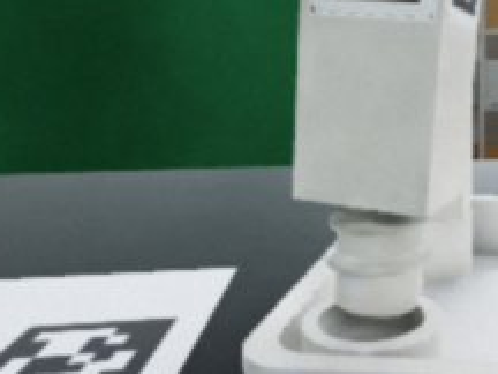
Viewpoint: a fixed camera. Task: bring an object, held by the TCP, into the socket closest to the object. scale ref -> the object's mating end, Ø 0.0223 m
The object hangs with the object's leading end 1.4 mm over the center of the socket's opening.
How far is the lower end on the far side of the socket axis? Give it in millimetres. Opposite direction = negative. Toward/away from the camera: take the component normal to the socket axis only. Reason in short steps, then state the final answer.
Lower end at [376, 302], socket at [372, 316]
Gap along the axis ≈ 1.4 mm
Pushed straight in, it lands at [376, 307]
Its miss has a component of 8.8 px further from the camera
Scale that way ≈ 1.75 px/mm
Offset = 8.8 / 1.75 = 5.0 mm
Answer: 5.0

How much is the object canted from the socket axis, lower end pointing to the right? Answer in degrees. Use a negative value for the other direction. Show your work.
Lower end at [376, 302]
50 mm back along its center line: [390, 89]
If it were straight, that would be at [369, 88]
The difference has a component of 21.6 px to the right
At about 4.57 px/mm, that's 21.6 / 4.57 = 4.7 mm
Its upper end leans asin(4.7 / 50) = 5° that way, so its lower end points to the left
Answer: -5

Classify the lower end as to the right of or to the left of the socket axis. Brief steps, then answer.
Lower end at [376, 302], socket at [372, 316]
Gap along the axis ≈ 1.4 mm
Pushed straight in, it lands at [376, 307]
Its miss has a component of 5.0 px to the right
Scale that way ≈ 4.3 px/mm
Offset = 5.0 / 4.3 = 1.2 mm
Answer: right

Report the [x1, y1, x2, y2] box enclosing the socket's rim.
[318, 296, 424, 340]

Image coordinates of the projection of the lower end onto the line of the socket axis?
[372, 311]
